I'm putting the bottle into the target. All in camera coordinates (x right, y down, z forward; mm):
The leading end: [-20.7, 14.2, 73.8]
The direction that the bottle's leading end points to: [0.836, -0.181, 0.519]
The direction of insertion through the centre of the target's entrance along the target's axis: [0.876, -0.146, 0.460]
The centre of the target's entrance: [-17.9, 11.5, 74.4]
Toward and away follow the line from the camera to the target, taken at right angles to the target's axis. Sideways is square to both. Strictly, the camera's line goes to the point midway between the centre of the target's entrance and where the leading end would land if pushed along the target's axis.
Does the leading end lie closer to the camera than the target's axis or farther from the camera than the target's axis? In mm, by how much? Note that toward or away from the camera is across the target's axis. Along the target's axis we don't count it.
Farther, 1.2 mm

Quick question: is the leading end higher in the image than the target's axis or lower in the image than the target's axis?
Lower

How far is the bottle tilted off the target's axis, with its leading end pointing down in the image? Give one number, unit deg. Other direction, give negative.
-3

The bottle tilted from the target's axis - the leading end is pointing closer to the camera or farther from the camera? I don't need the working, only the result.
Farther
